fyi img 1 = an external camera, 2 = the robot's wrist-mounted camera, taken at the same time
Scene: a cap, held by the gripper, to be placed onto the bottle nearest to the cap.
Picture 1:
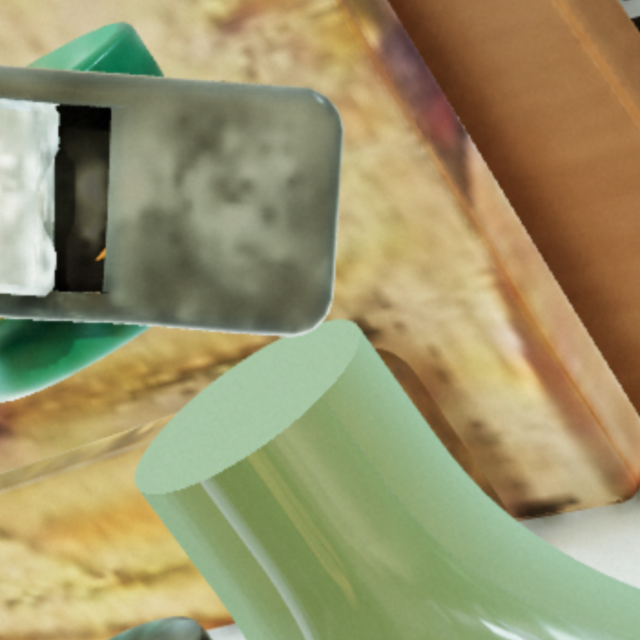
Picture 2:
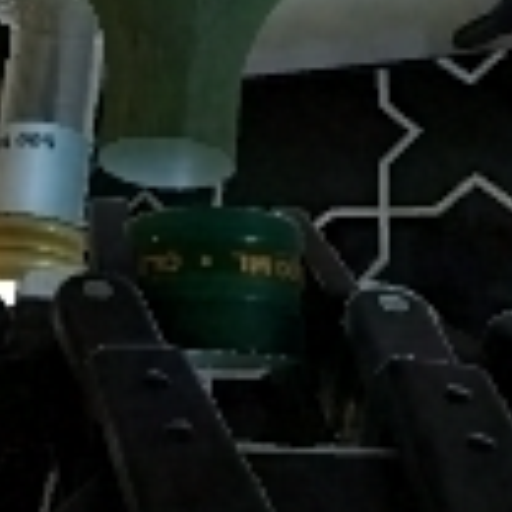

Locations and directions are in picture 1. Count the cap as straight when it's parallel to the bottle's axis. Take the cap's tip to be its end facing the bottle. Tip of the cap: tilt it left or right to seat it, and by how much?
Right by 3.2°
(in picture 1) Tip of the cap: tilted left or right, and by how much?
Left by 3.2°
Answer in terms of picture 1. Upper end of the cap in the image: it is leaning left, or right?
right
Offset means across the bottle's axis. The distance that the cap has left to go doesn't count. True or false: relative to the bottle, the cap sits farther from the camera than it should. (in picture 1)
True
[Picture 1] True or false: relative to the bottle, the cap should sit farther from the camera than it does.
False
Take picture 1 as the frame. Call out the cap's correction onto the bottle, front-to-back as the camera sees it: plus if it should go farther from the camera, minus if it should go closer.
-8 mm
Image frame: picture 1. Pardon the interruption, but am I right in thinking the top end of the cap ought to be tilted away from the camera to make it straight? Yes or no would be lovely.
No
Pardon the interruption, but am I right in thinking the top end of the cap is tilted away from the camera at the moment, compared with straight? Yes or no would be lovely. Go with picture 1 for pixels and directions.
Yes
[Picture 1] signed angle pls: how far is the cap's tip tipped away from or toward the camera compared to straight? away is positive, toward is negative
-4.7°
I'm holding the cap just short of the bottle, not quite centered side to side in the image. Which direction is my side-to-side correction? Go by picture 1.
Rightward.
